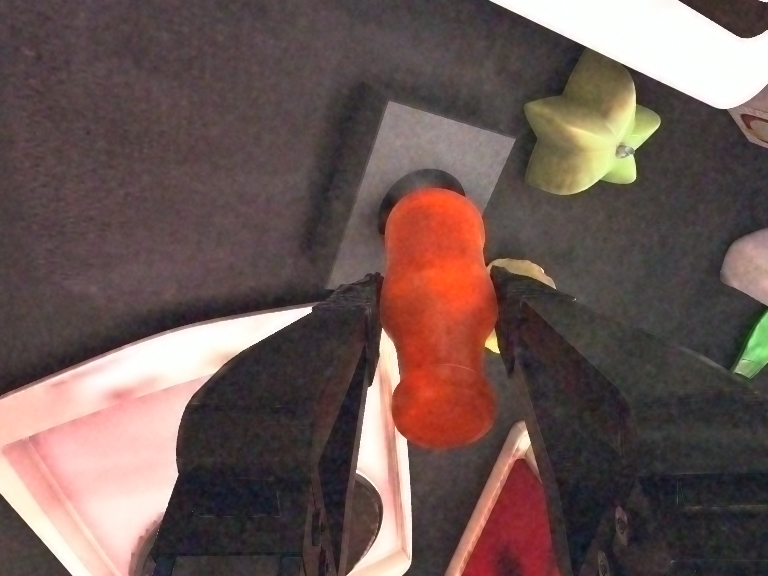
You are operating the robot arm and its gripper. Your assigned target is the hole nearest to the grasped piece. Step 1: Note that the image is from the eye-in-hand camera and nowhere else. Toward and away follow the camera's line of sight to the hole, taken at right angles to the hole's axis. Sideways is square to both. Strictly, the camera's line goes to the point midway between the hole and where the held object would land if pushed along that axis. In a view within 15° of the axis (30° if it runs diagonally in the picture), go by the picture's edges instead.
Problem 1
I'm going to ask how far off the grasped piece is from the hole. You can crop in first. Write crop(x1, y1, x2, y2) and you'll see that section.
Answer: crop(280, 30, 730, 480)
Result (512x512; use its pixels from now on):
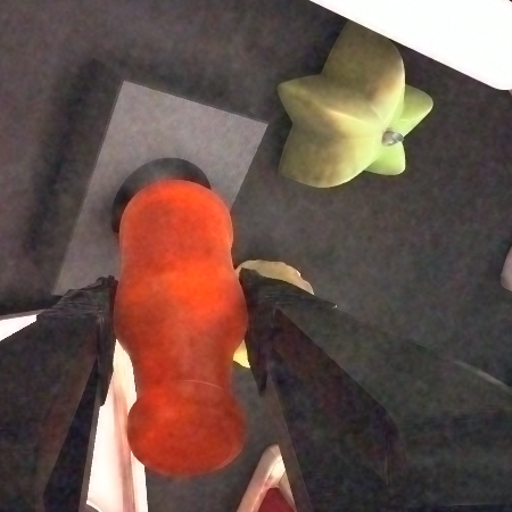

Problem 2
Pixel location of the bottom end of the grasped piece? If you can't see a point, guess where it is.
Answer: (175, 225)

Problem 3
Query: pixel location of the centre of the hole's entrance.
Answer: (162, 209)

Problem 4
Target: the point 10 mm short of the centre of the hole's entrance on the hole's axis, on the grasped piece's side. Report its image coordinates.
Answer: (177, 224)

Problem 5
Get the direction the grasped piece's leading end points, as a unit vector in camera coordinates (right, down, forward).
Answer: [0.04, -0.61, 0.79]

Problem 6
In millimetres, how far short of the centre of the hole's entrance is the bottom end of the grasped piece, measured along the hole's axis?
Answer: 9 mm

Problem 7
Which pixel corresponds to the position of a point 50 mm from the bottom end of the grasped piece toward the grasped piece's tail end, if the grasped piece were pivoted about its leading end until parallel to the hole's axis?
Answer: (278, 328)

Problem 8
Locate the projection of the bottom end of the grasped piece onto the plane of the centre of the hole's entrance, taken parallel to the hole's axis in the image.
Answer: (161, 211)

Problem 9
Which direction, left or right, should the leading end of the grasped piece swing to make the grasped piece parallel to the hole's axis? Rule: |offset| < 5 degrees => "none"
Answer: Left

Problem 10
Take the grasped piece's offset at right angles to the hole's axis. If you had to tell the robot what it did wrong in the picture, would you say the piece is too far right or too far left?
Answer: I'd say it's too far left.

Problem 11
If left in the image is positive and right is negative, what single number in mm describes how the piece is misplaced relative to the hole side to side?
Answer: +1 mm
